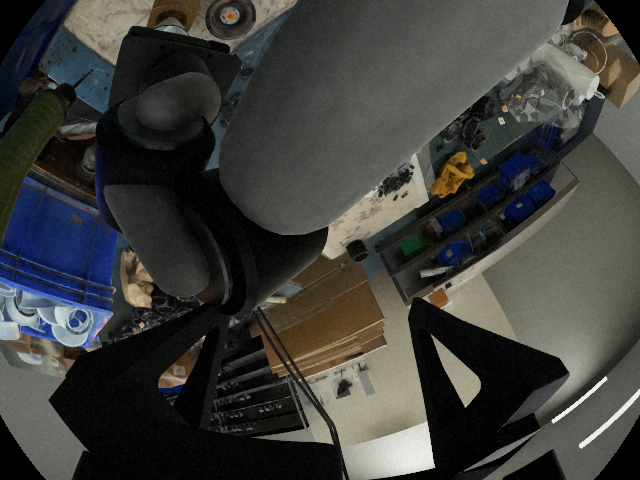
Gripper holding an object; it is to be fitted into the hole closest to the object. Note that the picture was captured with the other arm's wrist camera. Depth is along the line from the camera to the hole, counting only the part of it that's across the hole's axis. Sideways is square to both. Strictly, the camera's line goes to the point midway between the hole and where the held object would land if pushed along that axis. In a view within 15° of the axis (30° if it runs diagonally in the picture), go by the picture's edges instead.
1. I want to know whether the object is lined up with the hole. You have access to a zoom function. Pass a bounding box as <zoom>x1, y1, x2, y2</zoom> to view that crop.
<zoom>120, 0, 220, 100</zoom>
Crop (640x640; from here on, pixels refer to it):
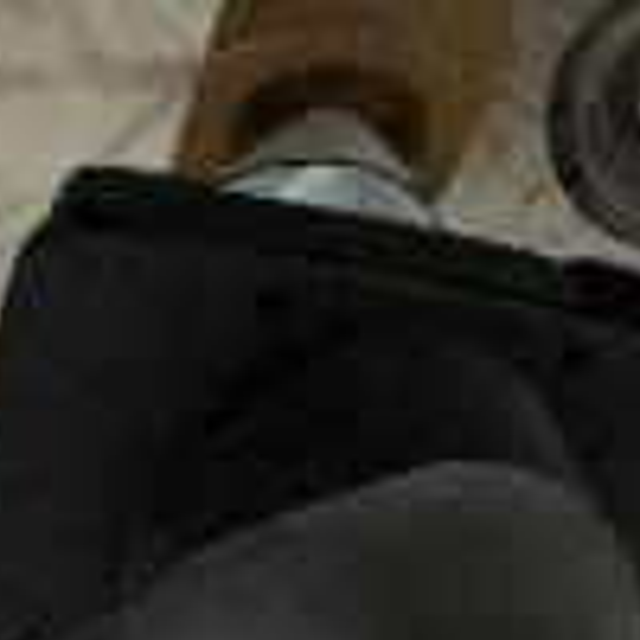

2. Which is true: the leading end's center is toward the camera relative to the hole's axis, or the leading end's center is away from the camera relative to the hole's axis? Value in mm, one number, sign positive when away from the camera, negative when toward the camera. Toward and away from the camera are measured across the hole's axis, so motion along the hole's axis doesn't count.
-2

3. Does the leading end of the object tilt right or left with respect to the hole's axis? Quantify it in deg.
0°

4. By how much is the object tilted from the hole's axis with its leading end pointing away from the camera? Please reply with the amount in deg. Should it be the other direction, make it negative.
2

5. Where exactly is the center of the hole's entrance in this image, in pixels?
[327, 133]

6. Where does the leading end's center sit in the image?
[328, 135]

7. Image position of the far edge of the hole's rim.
[313, 197]

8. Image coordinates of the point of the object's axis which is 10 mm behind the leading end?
[319, 172]

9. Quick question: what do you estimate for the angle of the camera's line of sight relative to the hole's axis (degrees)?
46

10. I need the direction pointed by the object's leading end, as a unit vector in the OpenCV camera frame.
[-0.10, -0.99, -0.09]

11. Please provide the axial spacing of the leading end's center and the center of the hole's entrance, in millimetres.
2

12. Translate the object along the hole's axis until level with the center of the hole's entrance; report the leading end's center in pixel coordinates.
[330, 127]
